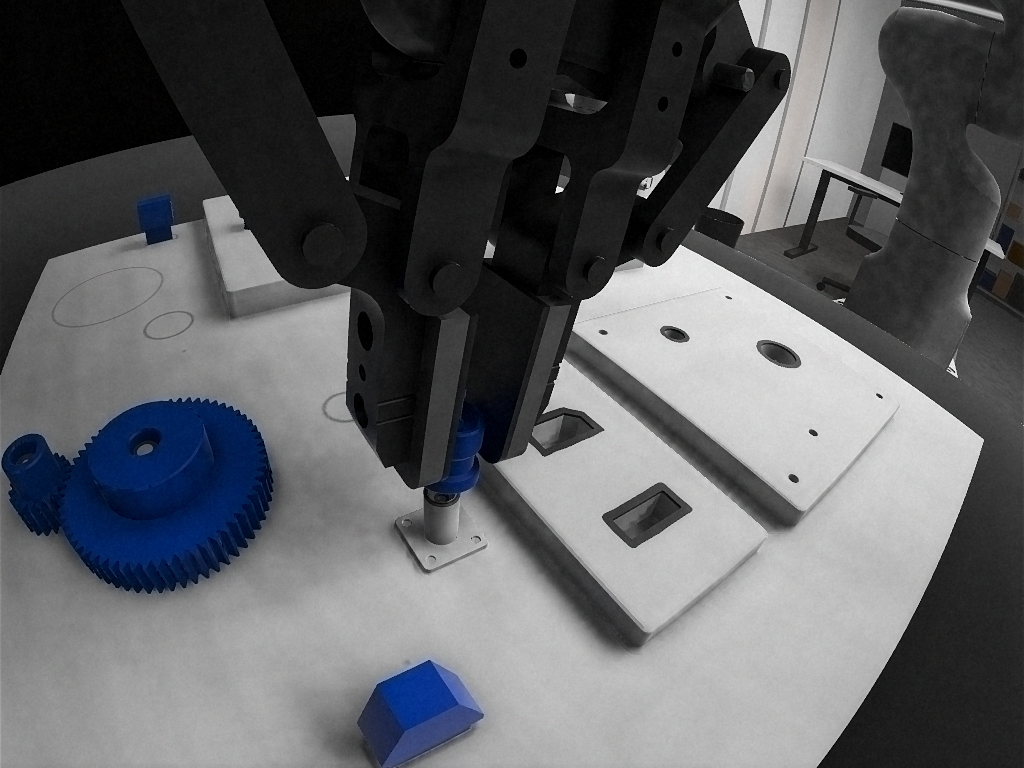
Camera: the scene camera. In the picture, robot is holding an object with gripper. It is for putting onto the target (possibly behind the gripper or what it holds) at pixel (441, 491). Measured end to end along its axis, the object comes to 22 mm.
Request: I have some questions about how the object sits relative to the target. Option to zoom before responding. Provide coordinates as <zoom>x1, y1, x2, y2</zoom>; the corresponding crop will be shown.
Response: <zoom>380, 430, 490, 540</zoom>
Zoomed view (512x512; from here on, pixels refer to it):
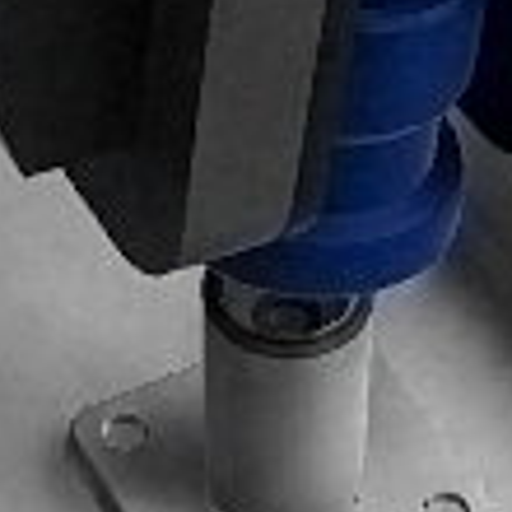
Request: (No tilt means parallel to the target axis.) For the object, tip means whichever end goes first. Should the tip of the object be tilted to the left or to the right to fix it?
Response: The tip should be tilted to the right.
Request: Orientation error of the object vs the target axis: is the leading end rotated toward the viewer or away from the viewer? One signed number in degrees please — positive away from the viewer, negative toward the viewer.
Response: -6
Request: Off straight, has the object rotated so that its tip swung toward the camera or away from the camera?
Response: Toward the camera
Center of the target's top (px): [288, 284]
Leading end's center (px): [303, 198]
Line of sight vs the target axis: 42 degrees
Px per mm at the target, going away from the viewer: 15.5
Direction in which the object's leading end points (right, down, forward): [-0.18, 0.86, 0.49]
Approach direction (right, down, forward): [-0.11, 0.80, 0.59]
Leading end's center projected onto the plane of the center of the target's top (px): [300, 285]
